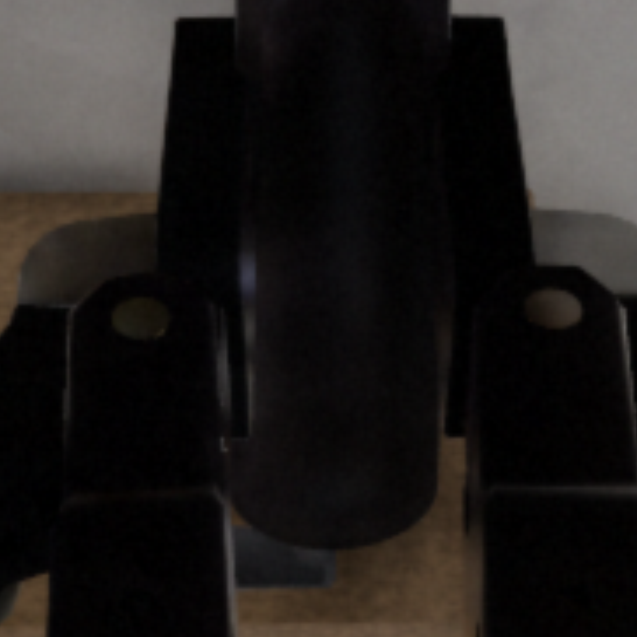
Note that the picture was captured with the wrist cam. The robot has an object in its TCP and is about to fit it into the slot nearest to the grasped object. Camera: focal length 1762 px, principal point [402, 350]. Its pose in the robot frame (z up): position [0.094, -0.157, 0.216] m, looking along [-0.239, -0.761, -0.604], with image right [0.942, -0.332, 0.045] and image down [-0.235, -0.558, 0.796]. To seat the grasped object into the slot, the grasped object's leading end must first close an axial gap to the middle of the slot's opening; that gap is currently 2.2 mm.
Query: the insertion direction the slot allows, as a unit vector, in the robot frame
[-0.36, -0.93, 0.00]
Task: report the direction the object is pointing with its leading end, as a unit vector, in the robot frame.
[-0.35, -0.93, 0.14]
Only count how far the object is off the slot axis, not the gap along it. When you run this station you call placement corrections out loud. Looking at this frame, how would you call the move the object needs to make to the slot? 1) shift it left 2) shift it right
1
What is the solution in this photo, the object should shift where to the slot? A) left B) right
A
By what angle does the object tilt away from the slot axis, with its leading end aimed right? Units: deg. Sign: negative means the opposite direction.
0
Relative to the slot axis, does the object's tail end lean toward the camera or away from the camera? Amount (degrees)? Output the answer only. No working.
Away, 8°
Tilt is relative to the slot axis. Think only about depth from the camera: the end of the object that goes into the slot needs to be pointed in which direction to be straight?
Away from the camera
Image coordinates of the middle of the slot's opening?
[212, 557]
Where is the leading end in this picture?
[333, 542]
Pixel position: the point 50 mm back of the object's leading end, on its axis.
[328, 240]
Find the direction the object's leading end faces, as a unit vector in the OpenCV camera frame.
[-0.02, 0.71, 0.70]
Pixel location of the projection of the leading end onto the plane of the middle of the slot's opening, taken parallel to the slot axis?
[333, 551]
